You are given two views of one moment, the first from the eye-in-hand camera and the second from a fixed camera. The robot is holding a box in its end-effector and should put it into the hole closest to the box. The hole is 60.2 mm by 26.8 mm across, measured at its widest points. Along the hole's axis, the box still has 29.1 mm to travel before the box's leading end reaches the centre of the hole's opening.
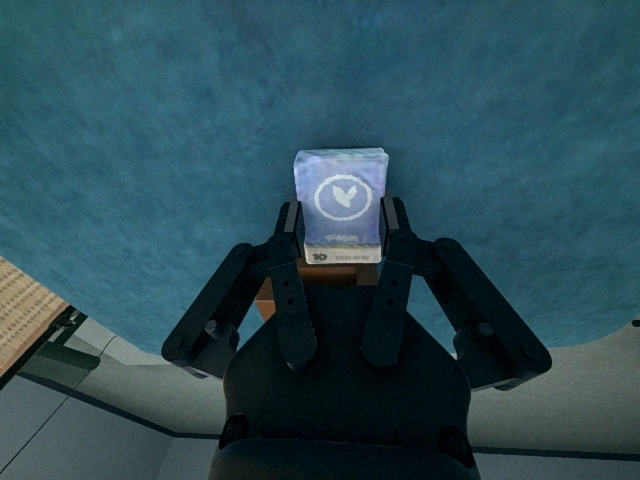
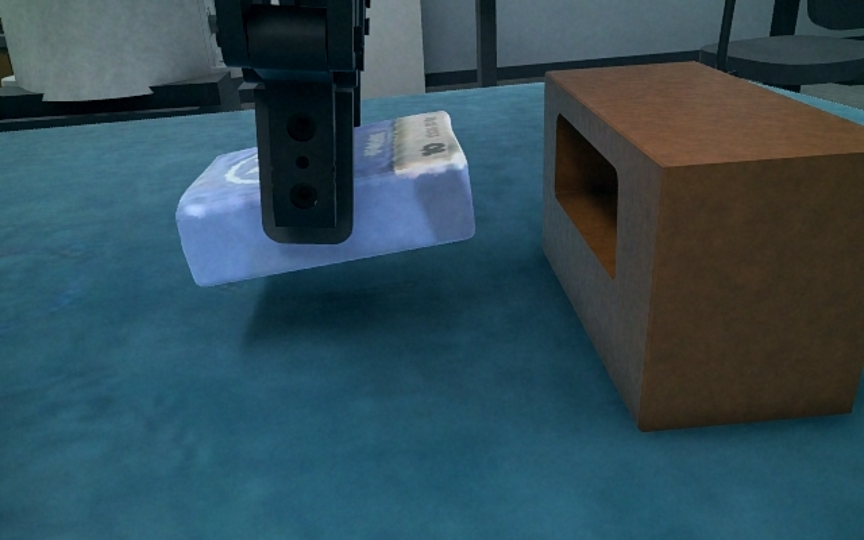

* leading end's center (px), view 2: (463, 166)
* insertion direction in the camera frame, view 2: [1.00, -0.08, 0.04]
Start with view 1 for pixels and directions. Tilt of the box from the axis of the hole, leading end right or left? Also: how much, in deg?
2 degrees left
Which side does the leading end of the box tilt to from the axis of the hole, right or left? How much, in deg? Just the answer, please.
2 degrees left
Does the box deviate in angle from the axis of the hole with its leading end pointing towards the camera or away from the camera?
towards
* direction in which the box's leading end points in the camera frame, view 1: [0.07, 0.83, 0.55]
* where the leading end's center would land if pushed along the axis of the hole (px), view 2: (564, 158)
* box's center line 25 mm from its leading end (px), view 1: (341, 227)
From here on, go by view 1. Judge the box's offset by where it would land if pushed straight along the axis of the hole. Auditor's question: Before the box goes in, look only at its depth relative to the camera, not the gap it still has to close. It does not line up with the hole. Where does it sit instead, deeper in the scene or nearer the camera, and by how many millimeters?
Nearer the camera, 4 mm
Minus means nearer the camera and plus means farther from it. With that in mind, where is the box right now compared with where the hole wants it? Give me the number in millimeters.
-4 mm
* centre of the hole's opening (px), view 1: (321, 279)
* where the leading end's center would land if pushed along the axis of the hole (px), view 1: (343, 280)
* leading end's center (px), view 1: (342, 255)
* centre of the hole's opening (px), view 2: (582, 186)
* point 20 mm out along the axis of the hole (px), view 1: (318, 262)
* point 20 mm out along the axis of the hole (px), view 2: (506, 191)
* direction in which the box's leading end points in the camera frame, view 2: [0.98, -0.19, -0.03]
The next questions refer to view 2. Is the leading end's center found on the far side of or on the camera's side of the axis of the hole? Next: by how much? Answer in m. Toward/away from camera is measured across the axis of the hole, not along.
0.017 m to the far side
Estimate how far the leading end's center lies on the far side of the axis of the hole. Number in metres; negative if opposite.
0.017
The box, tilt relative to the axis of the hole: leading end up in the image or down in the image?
up
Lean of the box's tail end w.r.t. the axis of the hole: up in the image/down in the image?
down
